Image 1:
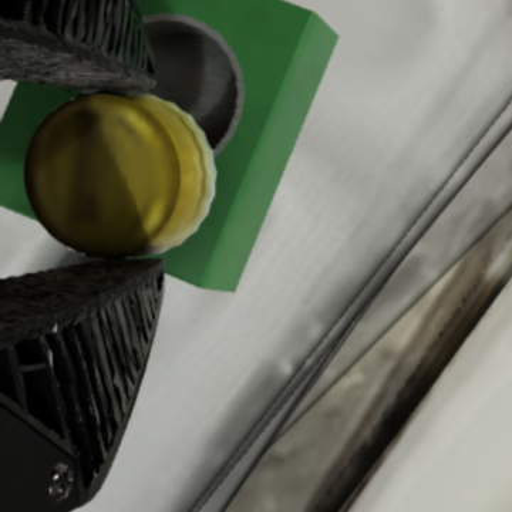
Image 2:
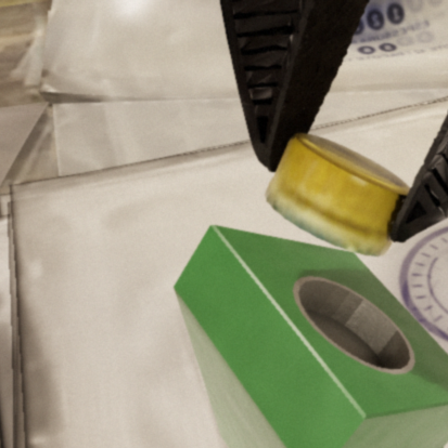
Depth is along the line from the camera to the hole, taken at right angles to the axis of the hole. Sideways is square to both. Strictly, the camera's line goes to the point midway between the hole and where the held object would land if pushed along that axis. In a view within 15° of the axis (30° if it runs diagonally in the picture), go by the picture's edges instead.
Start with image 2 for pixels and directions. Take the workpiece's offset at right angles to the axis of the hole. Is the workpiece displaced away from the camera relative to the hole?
Yes

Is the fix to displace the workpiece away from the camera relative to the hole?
No

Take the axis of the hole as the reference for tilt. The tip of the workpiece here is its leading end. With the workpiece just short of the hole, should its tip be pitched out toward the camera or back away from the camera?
Back away from the camera

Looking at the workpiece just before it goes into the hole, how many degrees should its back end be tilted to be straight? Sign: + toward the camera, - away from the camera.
+2°

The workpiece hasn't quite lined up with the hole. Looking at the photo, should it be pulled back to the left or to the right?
It should be pulled back to the right.

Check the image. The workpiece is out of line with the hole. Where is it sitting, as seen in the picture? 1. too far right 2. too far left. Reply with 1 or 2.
2

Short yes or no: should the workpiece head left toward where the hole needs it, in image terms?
No

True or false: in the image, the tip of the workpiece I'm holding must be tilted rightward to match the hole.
False

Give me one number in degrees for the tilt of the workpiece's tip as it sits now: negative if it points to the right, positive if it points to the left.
-8°
